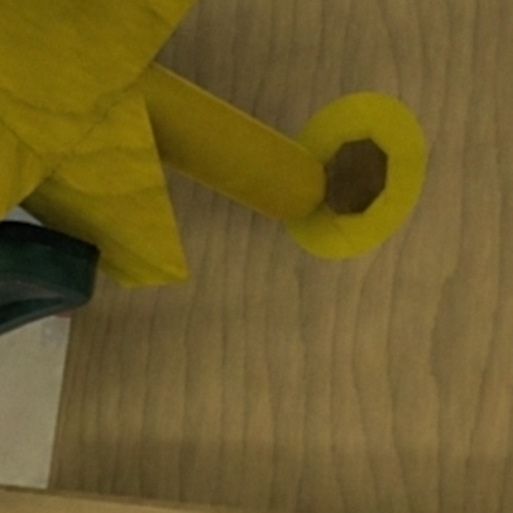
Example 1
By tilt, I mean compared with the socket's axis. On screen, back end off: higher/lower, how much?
Higher, 2°
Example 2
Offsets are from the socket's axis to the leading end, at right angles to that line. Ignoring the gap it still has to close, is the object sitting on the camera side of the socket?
No
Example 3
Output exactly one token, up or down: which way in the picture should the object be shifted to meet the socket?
up
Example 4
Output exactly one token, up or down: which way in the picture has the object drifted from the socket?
down
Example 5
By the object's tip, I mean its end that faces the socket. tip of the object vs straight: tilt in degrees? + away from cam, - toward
+3°
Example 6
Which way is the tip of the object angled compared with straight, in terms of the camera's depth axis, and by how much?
Away from the camera, 3°
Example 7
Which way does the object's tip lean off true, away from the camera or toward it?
Away
